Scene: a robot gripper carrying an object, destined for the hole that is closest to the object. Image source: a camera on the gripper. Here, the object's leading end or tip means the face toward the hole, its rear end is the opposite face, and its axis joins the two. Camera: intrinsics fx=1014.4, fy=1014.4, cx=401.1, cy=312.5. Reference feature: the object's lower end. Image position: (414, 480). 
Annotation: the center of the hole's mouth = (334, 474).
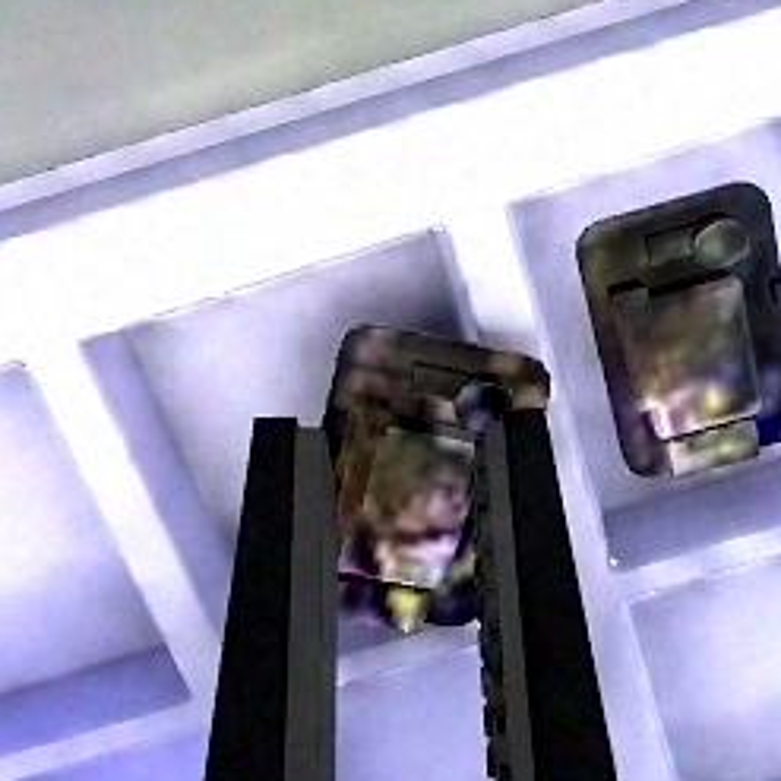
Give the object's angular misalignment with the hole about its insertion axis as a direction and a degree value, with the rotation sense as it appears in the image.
clockwise 31 deg
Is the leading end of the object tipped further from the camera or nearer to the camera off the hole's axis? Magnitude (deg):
Further, 1°
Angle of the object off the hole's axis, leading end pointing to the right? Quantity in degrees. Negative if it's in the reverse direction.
1
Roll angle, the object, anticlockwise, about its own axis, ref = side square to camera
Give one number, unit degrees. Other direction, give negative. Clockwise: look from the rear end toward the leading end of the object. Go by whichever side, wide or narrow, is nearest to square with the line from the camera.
-19
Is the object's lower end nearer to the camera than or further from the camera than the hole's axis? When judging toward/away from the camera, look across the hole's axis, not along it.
Nearer
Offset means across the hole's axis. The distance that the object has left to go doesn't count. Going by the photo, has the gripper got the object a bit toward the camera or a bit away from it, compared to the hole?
A bit toward the camera, 0.7 mm.
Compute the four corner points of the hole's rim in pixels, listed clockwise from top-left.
(75, 342), (446, 222), (563, 590), (240, 686)
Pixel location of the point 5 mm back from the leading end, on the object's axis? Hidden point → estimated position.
(416, 501)
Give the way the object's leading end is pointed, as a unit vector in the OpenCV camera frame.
[-0.04, -0.34, 0.94]
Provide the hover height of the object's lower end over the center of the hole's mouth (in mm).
4.0 mm
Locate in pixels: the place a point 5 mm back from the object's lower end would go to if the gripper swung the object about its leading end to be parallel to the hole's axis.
(417, 501)
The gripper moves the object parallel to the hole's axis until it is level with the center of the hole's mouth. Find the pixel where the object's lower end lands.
(412, 464)
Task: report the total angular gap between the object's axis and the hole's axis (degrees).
1°
